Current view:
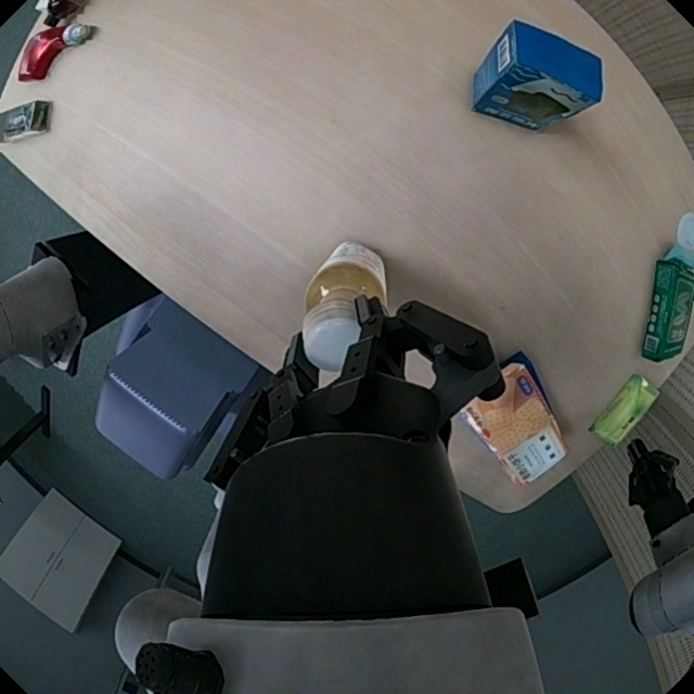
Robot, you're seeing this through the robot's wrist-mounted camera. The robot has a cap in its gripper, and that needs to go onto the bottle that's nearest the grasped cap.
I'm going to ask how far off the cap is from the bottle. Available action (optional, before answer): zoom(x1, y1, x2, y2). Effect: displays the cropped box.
zoom(280, 260, 400, 380)
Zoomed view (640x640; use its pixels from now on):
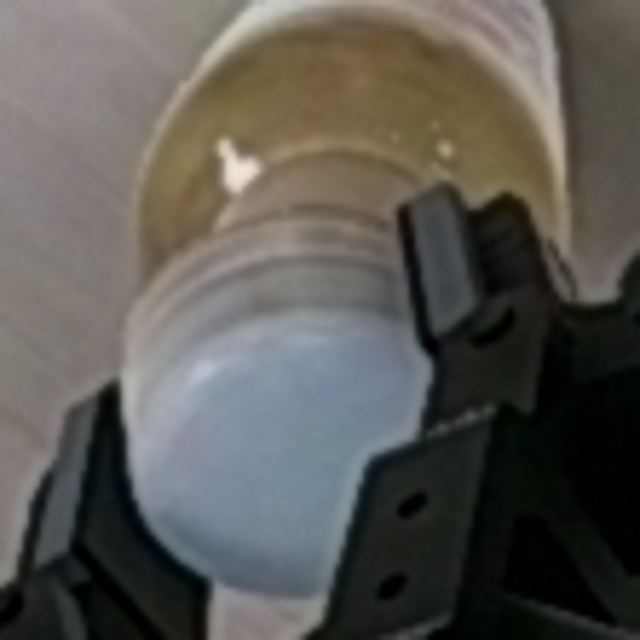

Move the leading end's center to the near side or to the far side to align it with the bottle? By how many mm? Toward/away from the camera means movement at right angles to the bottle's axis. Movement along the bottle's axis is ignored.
0.0 mm

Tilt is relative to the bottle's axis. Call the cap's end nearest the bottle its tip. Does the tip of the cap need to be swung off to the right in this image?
Yes.

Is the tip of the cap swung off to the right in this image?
No.

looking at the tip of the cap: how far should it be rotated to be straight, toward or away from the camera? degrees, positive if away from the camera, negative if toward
+12°

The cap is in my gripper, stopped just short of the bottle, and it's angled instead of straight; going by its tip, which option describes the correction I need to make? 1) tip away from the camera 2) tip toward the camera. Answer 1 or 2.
1
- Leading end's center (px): (295, 360)
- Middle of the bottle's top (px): (321, 344)
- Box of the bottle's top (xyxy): [178, 204, 467, 477]
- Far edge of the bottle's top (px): (288, 473)
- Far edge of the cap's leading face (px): (252, 493)
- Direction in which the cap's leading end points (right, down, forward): [-0.13, -0.64, 0.76]
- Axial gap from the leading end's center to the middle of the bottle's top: 7.0 mm
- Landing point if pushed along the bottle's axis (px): (300, 339)
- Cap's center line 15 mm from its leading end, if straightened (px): (281, 411)
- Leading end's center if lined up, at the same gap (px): (316, 366)
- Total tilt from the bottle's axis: 19°
